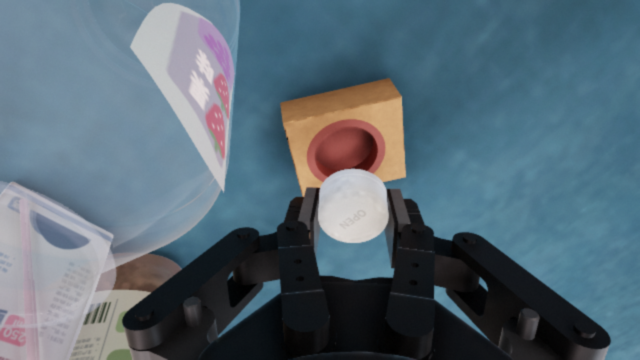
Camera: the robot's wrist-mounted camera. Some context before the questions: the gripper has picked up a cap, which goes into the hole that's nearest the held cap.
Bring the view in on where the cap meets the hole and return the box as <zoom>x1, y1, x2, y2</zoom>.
<zoom>260, 80, 430, 250</zoom>
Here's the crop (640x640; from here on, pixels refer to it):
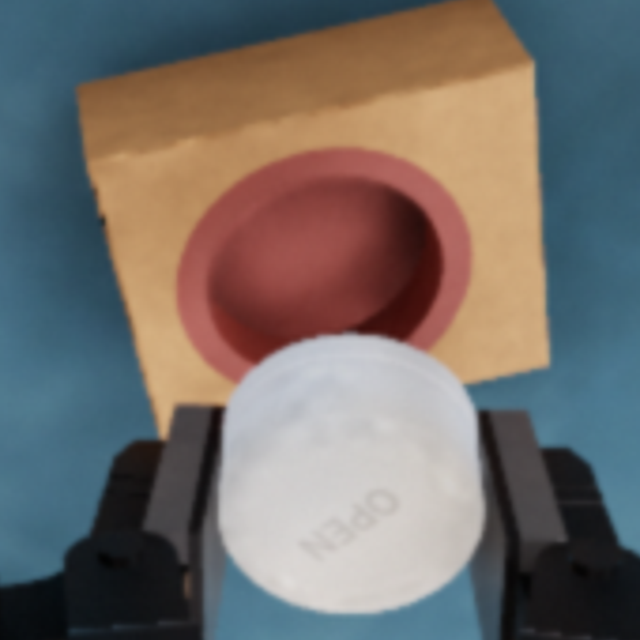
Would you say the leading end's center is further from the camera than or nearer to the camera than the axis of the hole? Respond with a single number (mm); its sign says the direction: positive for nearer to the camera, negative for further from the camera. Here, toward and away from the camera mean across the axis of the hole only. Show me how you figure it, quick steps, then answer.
Leading end at [349, 436], hole at [325, 281]
Gap along the axis ≈ 27.2 mm
Pushed straight in, it lands at [311, 317]
Its miss has a component of 30.4 px further from the camera
Scale that way ≈ 5.62 px/mm
Offset = 30.4 / 5.62 = 5.4 mm
Answer: -5.4
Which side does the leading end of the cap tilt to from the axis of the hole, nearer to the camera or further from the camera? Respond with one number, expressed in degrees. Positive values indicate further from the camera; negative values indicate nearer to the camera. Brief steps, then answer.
If it were straight, the cap would be seen about 42° from end-on
It's seen about 39° from end-on
Its back end leans 42 - 39 = 3° nearer to the camera, so its leading end points further from the camera
Answer: 3
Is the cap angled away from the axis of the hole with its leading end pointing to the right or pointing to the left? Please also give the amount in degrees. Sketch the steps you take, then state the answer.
Leading end at [349, 436]
10 mm back along its center line: [349, 487]
If it were straight, that would be at [365, 487]
The difference has a component of 14.5 px to the left
At about 8.0 px/mm, that's 14.5 / 8.0 = 1.8 mm
Its back end leans asin(1.8 / 10) = 10° that way, so its leading end points to the right
Answer: right, 10 degrees
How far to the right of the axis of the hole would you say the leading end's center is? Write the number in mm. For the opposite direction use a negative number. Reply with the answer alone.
-3.5
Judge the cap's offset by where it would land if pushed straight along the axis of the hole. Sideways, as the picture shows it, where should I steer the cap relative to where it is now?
Further right
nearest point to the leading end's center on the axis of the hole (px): [365, 398]
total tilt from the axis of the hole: 11 degrees
